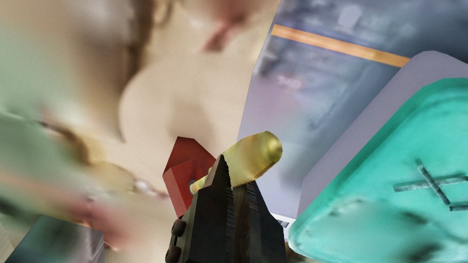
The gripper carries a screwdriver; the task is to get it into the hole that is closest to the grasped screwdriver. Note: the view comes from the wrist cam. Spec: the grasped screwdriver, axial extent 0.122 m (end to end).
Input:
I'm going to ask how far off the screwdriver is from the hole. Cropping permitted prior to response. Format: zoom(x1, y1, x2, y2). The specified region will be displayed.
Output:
zoom(130, 140, 230, 240)
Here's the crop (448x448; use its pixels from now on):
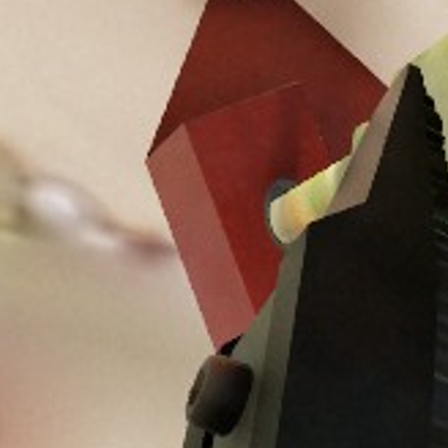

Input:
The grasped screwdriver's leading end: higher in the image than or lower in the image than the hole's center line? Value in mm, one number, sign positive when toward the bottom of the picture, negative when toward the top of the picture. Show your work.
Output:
Leading end at (281, 221), hole at (292, 217)
Gap along the axis ≈ 1.6 mm
Pushed straight in, it lands at (279, 222)
Its miss has a component of 5.8 px toward the bottom of the picture
Scale that way ≈ 6.84 px/mm
Offset = 5.8 / 6.84 = 0.8 mm
Answer: +0.8

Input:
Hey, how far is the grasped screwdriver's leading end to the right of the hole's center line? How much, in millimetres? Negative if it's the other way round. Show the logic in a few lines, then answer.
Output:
Leading end at (281, 221), hole at (292, 217)
Gap along the axis ≈ 1.6 mm
Pushed straight in, it lands at (279, 222)
Its miss has a component of 13.3 px to the left
Scale that way ≈ 6.65 px/mm
Offset = 13.3 / 6.65 = 2.0 mm
Answer: -2.0
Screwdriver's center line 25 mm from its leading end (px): (323, 200)
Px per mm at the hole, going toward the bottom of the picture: 6.8
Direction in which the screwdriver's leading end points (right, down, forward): [-0.34, 0.27, 0.90]
